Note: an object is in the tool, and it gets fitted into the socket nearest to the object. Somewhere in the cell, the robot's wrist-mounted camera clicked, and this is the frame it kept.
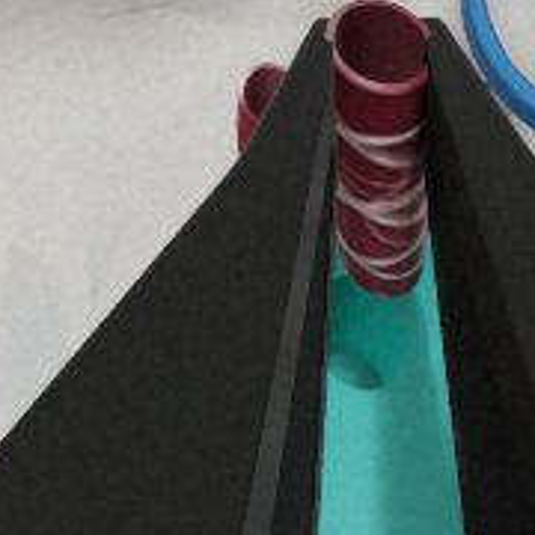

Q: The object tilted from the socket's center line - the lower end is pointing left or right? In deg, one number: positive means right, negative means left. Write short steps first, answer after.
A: Lower end at [380, 249]
50 mm back along its center line: [380, 73]
If it were straight, that would be at [400, 74]
The difference has a component of 20.3 px left
At about 7.24 px/mm, that's 20.3 / 7.24 = 2.8 mm
Its tail end leans asin(2.8 / 50) = 3° that way, so its lower end points right
Answer: 3
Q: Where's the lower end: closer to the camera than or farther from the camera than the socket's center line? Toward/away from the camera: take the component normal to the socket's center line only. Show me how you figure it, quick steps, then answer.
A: Lower end at [380, 249], socket at [357, 329]
Gap along the axis ≈ 10.9 mm
Pushed straight in, it lands at [377, 278]
Its miss has a component of 54.5 px farther from the camera
Scale that way ≈ 6.97 px/mm
Offset = 54.5 / 6.97 = 7.8 mm
Answer: farther
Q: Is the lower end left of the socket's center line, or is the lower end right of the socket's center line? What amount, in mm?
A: right, 2.5 mm
